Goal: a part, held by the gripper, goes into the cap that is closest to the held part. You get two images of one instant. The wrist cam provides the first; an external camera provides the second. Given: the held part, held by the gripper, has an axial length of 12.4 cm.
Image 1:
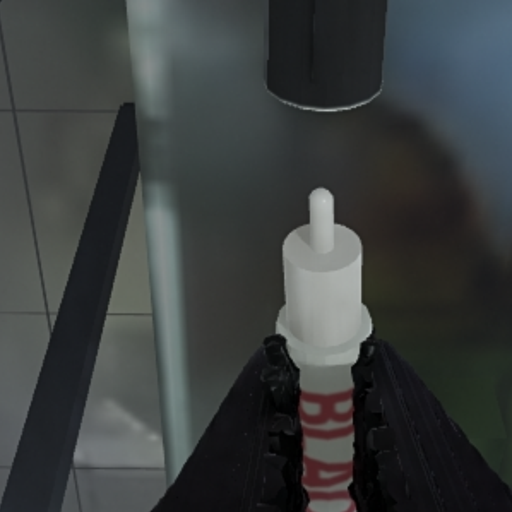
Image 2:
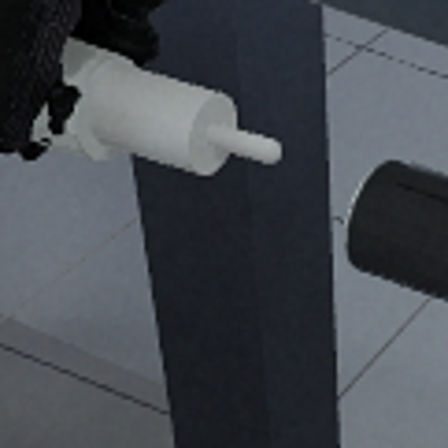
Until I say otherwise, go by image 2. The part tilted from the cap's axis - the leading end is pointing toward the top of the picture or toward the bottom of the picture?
up
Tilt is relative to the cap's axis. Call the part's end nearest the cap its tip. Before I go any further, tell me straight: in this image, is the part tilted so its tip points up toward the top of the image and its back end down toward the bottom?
Yes
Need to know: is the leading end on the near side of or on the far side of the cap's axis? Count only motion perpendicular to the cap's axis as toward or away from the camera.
near side
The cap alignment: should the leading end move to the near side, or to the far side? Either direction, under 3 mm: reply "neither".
neither
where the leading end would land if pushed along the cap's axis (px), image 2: [373, 188]
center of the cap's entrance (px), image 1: [322, 83]
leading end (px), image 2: [280, 154]
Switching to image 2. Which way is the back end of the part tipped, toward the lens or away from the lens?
Toward the lens
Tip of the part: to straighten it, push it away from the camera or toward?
Toward
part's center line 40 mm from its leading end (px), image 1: [327, 470]
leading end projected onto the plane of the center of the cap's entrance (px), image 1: [324, 99]
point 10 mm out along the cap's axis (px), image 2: [275, 177]
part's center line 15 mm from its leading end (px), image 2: [128, 109]
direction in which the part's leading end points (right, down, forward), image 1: [-0.05, -0.82, -0.57]
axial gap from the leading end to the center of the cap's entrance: 9.3 mm
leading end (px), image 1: [320, 190]
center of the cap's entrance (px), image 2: [374, 213]
